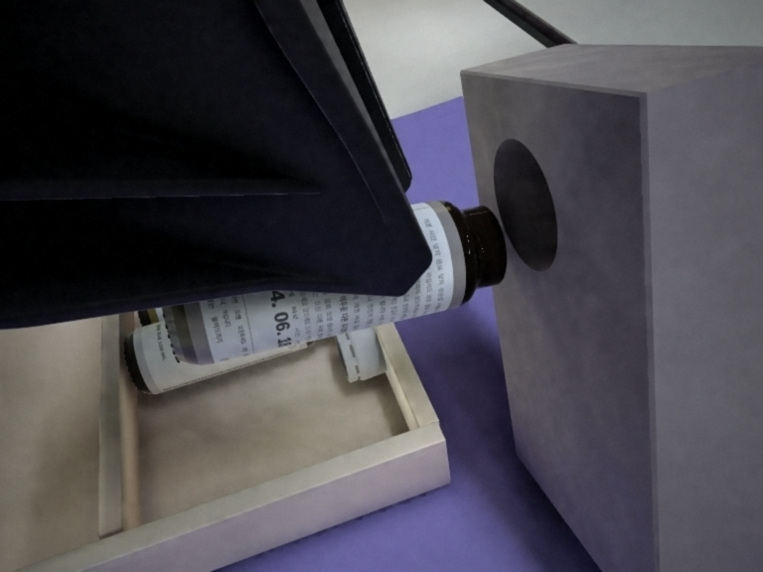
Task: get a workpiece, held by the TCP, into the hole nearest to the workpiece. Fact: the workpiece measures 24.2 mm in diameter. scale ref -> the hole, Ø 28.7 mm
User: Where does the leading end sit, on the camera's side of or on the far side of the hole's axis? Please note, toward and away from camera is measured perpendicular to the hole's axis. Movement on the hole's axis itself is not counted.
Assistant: far side

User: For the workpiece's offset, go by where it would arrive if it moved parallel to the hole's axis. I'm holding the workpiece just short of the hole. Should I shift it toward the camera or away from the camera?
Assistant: I should shift it toward the camera.

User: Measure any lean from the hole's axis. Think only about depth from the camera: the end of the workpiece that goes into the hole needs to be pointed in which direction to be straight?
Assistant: Toward the camera

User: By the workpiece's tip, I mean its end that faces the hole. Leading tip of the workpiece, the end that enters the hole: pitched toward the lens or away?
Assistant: Away

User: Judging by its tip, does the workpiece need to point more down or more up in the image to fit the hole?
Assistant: up

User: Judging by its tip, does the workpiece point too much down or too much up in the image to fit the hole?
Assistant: down
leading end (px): x=487, y=245
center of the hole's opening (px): x=522, y=206
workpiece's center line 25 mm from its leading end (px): x=382, y=267
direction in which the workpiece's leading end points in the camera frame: [0.95, -0.20, 0.24]
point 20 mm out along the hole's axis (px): x=434, y=232
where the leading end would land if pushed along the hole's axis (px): x=513, y=237
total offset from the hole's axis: 12 mm
